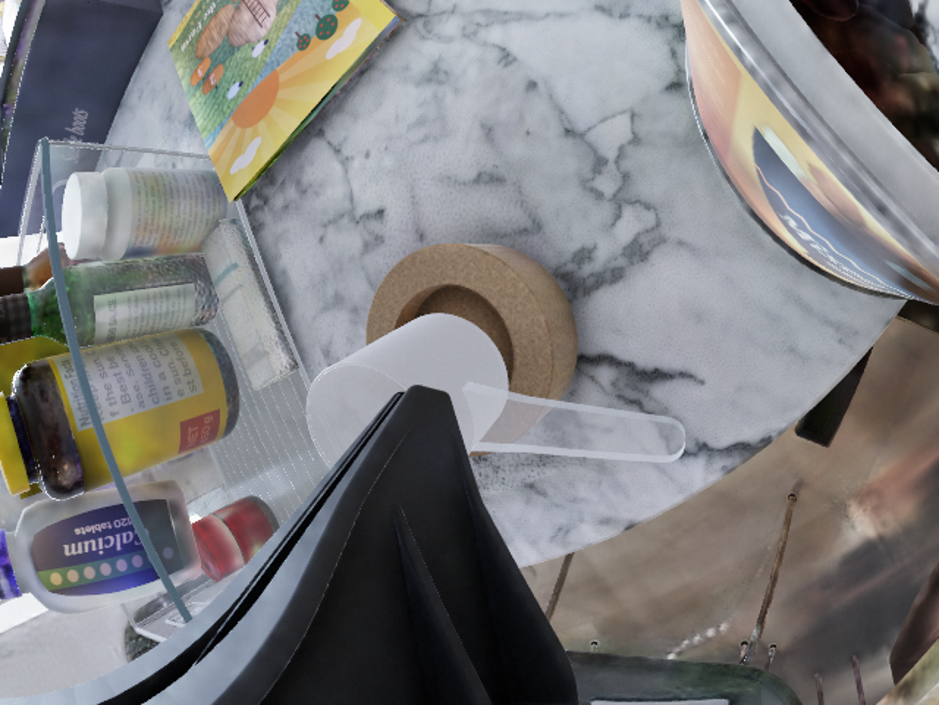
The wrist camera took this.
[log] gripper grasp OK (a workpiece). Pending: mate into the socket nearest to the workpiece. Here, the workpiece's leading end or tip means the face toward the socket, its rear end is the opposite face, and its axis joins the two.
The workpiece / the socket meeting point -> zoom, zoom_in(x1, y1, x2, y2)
zoom_in(270, 170, 600, 500)
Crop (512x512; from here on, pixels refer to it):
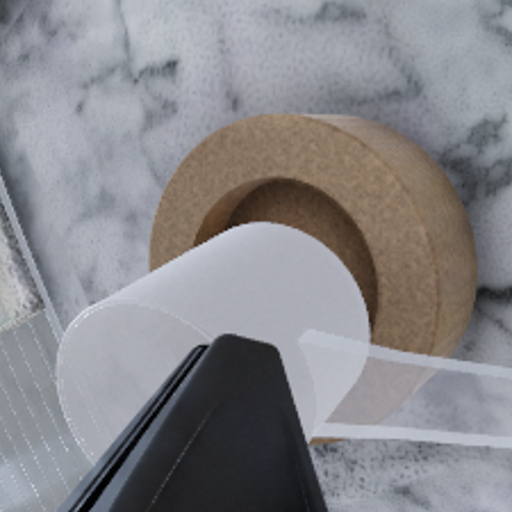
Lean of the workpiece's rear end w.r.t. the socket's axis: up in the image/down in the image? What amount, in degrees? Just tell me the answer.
9 degrees down
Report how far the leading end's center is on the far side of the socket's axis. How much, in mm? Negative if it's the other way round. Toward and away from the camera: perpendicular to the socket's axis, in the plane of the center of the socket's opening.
-1.5
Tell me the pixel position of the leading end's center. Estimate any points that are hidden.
(280, 315)
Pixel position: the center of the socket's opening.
(276, 285)
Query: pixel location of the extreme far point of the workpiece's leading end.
(212, 342)
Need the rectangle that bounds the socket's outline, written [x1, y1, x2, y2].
[189, 177, 377, 390]
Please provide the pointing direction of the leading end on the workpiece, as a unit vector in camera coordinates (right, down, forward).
[0.43, -0.35, 0.83]
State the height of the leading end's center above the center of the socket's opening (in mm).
5.4
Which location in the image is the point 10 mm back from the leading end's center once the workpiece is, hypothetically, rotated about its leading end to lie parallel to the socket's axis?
(257, 326)
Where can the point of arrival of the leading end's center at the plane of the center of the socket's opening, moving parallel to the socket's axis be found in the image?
(292, 309)
